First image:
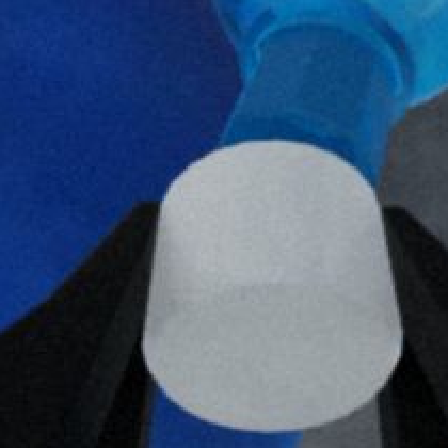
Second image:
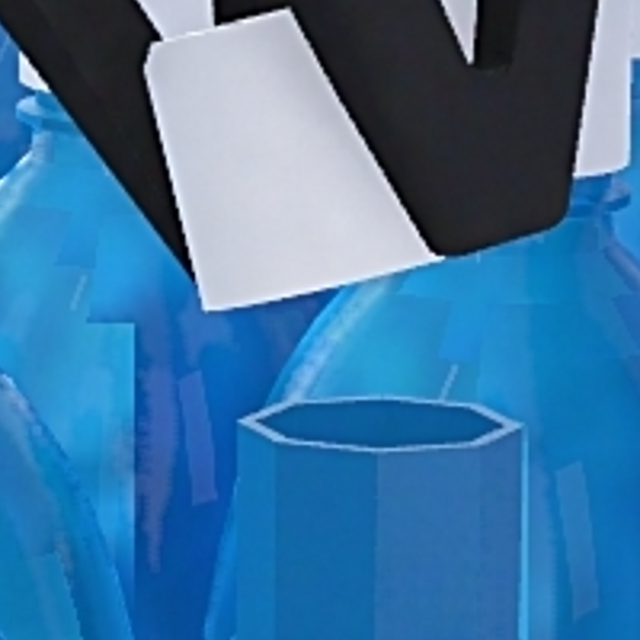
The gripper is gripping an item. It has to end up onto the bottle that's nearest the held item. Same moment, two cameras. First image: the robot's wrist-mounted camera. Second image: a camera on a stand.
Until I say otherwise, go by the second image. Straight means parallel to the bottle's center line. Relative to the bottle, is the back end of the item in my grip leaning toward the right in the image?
No

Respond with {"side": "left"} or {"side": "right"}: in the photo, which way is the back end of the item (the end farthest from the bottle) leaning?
{"side": "left"}

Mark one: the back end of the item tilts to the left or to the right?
left

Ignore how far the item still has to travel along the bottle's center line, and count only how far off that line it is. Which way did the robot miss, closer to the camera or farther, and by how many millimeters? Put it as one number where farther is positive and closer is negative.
-1.4 mm

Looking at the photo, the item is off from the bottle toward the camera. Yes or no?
Yes

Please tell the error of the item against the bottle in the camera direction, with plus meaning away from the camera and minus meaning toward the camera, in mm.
-1.4 mm

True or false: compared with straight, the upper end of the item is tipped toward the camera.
False

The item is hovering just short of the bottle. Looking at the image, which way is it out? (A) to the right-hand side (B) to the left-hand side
B

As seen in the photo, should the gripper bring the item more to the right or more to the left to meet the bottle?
It should bring it more to the right.

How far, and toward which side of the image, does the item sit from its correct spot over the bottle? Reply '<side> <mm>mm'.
left 1.1mm
